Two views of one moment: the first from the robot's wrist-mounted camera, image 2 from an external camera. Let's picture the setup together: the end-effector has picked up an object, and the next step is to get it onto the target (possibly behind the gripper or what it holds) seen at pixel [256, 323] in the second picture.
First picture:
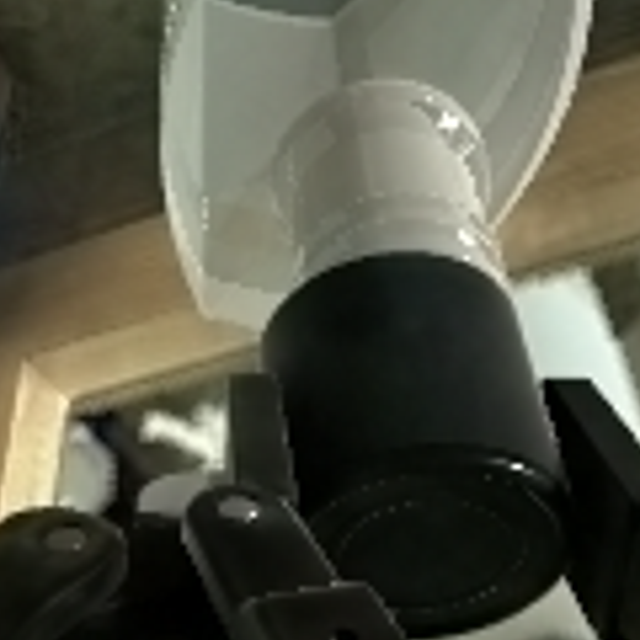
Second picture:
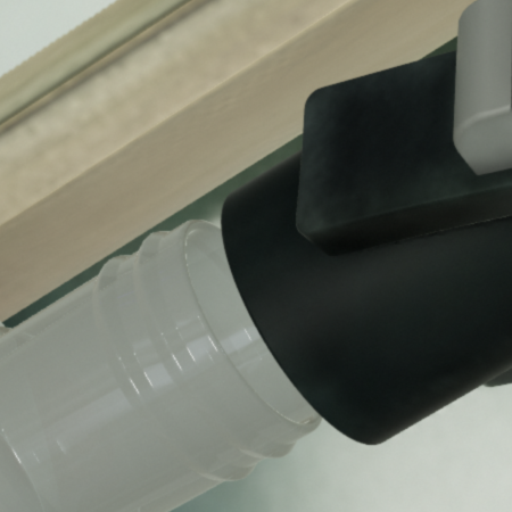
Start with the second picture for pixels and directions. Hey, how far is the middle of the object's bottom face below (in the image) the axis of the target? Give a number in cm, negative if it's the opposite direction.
0.3
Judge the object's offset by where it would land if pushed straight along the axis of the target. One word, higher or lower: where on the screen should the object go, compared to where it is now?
higher
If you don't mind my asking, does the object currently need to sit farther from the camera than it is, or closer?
closer
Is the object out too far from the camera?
Yes
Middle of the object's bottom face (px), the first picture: (388, 352)
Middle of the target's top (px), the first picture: (403, 331)
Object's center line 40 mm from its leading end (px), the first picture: (424, 556)
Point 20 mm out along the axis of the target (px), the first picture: (419, 420)
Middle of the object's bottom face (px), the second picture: (307, 318)
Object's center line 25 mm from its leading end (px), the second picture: (455, 232)
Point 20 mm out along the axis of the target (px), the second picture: (373, 254)
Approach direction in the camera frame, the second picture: [-0.85, 0.47, 0.25]
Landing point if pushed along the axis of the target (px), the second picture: (270, 340)
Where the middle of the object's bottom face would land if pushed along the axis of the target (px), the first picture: (383, 325)
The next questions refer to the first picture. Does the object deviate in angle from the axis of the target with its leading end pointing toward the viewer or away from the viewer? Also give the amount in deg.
0°
